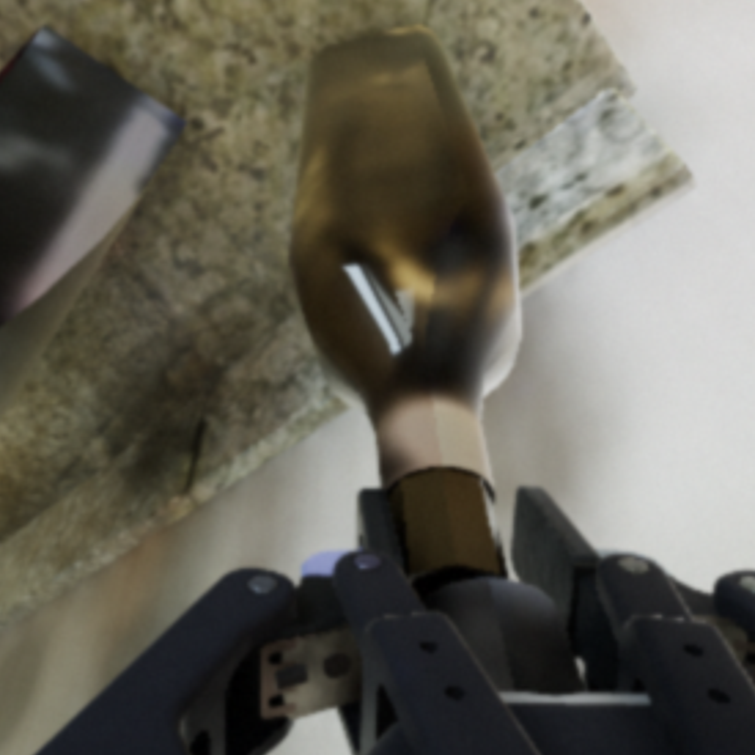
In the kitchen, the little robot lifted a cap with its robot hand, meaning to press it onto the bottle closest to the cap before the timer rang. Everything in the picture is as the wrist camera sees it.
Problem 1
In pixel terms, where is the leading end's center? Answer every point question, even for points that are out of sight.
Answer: (480, 623)

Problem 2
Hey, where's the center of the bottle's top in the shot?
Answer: (451, 599)

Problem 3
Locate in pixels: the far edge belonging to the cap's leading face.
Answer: (486, 666)

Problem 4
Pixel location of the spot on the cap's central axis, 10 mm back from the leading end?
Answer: (490, 670)

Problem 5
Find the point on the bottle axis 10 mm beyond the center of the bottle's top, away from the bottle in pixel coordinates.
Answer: (458, 644)

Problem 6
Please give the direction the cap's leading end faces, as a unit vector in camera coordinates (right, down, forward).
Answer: [0.01, -0.57, 0.82]

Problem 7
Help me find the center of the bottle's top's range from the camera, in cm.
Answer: 15.6 cm

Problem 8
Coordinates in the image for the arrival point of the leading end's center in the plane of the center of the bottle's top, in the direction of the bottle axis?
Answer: (473, 587)

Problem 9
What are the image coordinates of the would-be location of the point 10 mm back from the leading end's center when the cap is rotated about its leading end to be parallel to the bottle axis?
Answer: (488, 673)

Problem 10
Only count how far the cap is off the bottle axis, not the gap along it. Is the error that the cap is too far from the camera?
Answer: No

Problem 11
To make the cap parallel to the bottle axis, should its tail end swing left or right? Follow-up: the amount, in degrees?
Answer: left, 2°

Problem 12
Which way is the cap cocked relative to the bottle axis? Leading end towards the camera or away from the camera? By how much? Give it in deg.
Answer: away, 5°

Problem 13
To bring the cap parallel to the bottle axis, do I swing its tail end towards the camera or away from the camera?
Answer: away

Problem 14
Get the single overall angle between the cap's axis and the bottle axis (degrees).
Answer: 5°
